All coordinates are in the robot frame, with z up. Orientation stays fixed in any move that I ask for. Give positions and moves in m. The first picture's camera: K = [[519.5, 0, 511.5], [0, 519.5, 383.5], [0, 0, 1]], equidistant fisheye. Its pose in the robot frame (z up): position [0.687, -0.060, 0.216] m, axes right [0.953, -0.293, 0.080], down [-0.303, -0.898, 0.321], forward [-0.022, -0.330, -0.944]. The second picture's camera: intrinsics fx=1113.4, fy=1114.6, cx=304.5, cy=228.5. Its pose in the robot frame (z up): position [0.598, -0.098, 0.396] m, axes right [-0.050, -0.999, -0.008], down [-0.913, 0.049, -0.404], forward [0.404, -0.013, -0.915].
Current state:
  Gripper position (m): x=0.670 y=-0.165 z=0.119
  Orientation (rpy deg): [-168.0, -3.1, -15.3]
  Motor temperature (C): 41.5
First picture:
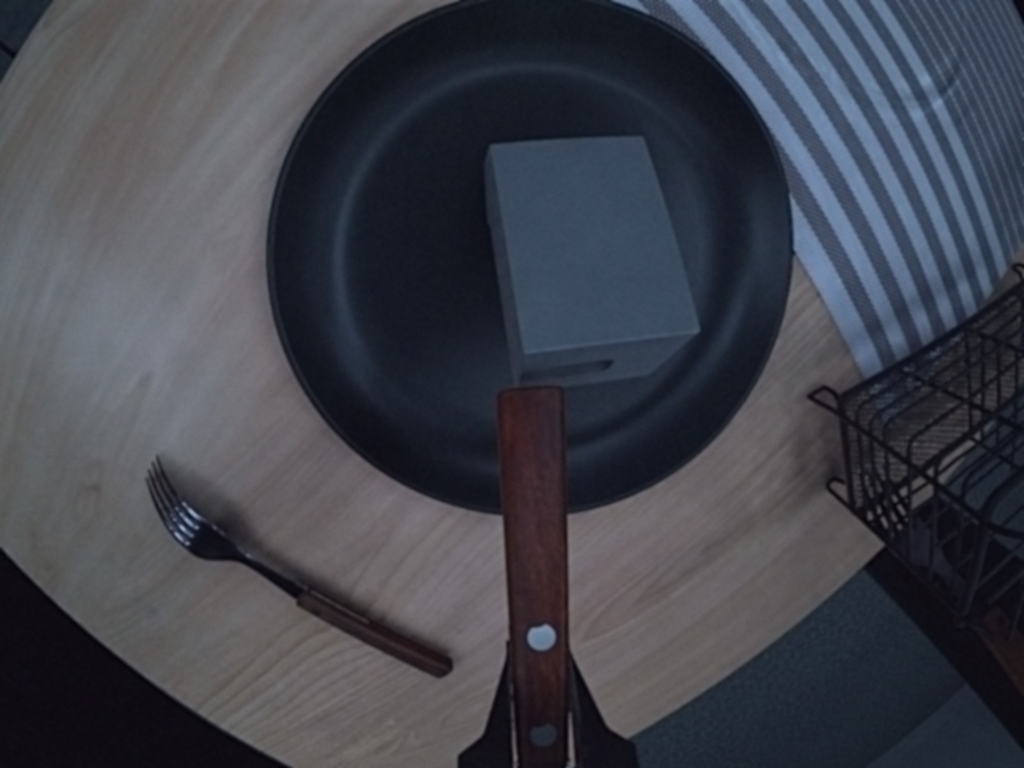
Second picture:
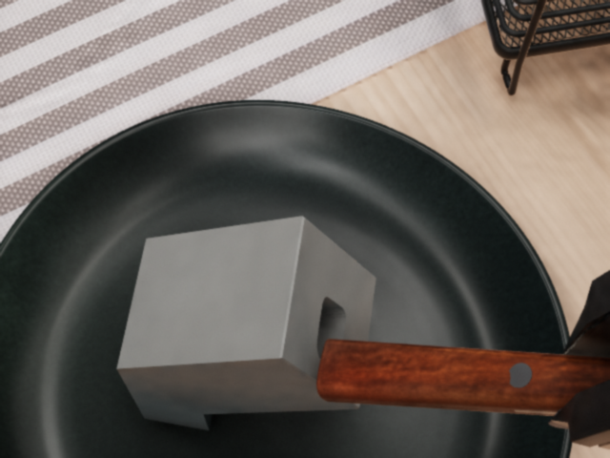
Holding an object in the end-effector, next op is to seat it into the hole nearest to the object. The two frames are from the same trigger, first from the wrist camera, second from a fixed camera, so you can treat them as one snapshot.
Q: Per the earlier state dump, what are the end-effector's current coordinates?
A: x=0.670 y=-0.165 z=0.119

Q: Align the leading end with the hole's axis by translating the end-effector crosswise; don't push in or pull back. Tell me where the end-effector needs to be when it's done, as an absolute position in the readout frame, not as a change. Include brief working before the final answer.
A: Now at x=0.670 y=-0.165 z=0.119
Move by x=0.013 y=-0.007 z=-0.007
x: 0.670 + 0.013 = 0.683
y: -0.165 - 0.007 = -0.172
z: 0.119 - 0.007 = 0.112
=> x=0.683 y=-0.172 z=0.112

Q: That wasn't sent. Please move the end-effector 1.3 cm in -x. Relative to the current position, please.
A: x=-0.013 y=0.000 z=0.000

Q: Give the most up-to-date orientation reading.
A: [-168.0, -3.1, -15.3]
